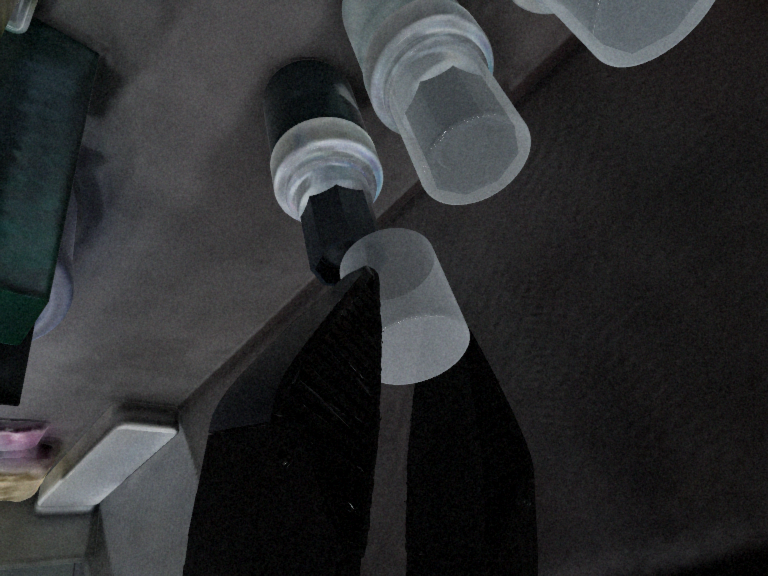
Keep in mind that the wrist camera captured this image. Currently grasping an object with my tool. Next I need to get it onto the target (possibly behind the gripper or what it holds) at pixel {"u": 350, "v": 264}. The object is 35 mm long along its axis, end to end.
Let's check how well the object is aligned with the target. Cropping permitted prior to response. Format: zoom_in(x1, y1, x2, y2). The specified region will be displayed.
zoom_in(250, 150, 500, 400)
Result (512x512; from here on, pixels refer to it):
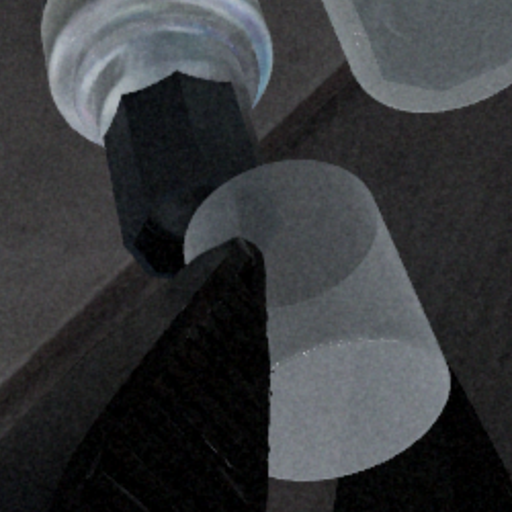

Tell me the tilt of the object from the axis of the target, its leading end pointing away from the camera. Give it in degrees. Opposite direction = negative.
+8

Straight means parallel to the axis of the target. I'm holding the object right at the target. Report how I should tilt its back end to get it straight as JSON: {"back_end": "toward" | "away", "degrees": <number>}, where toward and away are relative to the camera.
{"back_end": "away", "degrees": 8}

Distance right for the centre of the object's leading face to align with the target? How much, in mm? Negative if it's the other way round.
-11.5

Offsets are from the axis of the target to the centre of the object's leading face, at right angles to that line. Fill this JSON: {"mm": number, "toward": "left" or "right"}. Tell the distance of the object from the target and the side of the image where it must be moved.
{"mm": 11.5, "toward": "left"}

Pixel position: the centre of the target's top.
(205, 233)

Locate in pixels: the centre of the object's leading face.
(282, 239)

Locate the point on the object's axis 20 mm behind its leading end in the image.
(312, 331)

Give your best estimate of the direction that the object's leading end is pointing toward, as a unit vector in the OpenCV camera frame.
[-0.21, -0.70, 0.68]

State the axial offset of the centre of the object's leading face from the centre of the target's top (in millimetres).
4.6 mm

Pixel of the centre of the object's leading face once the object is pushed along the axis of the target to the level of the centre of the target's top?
(275, 217)
